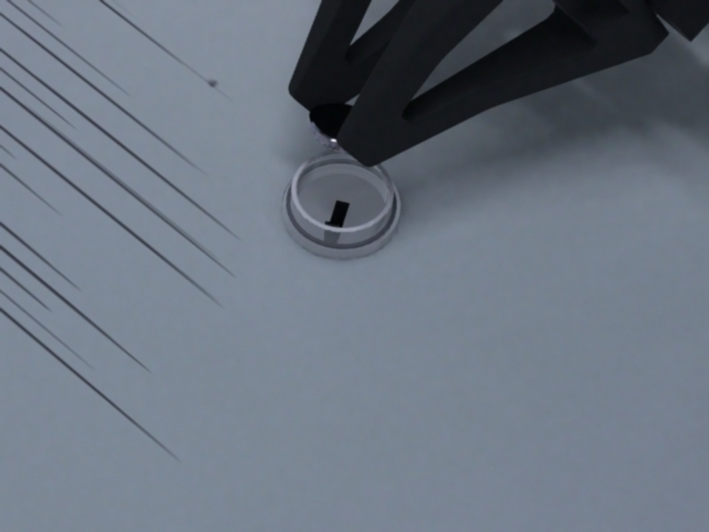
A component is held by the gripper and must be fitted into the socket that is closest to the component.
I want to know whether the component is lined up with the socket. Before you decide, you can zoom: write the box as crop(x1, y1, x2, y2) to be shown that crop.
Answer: crop(210, 90, 430, 310)
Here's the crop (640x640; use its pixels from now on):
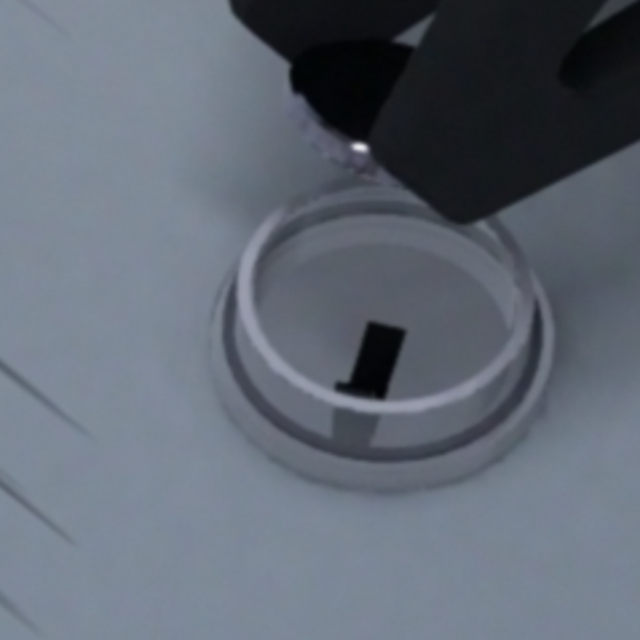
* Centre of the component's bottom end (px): (395, 133)
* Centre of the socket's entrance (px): (385, 292)
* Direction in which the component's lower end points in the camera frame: [-0.28, 0.80, 0.52]
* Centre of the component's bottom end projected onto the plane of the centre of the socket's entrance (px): (383, 290)
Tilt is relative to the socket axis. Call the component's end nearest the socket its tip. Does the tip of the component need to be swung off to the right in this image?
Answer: Yes.
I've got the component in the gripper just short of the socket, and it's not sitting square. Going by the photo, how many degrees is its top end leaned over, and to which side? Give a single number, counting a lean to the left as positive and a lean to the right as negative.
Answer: -13°
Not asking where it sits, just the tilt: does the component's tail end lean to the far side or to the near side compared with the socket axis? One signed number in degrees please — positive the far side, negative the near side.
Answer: 22
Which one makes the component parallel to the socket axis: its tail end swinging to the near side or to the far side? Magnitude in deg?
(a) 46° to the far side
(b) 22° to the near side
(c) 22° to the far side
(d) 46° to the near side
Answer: b
